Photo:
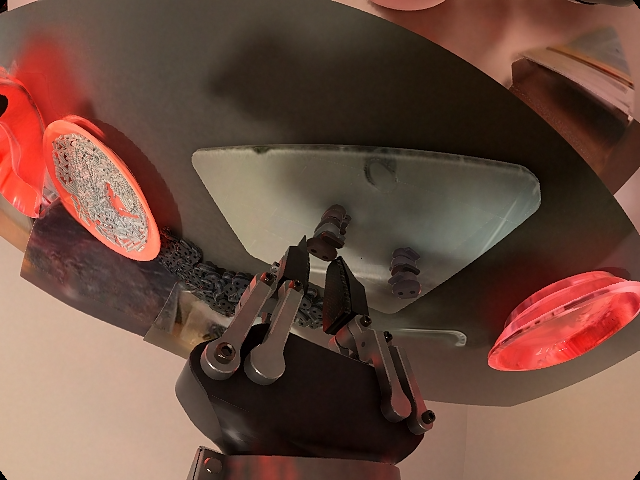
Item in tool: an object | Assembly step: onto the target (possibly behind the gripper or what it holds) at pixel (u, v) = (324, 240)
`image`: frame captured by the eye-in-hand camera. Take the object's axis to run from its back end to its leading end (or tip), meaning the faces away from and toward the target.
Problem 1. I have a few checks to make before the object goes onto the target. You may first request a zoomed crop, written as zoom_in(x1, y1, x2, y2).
zoom_in(290, 180, 390, 280)
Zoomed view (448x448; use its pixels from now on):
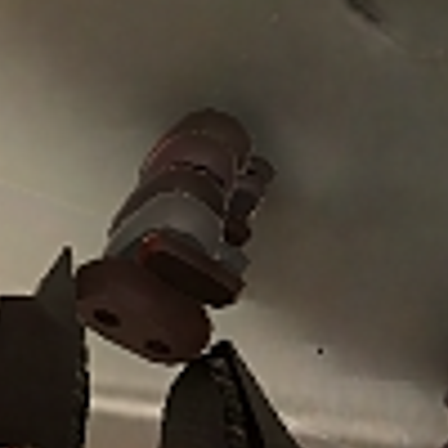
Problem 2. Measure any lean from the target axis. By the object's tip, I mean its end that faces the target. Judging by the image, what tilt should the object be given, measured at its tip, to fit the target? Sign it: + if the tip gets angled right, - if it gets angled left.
-4.6°
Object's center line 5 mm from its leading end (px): (136, 319)
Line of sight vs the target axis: 47.6°
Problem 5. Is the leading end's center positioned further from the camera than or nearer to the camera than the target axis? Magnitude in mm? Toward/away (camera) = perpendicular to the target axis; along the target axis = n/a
Further, 2 mm
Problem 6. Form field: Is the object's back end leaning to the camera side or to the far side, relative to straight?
The back end leans 12.4° to the far side.
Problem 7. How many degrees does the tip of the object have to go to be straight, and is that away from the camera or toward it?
12.4°, away from the camera
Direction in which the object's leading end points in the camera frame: [0.31, -0.81, 0.49]
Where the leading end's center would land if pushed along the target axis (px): (150, 279)
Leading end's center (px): (147, 291)
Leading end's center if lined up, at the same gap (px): (152, 281)
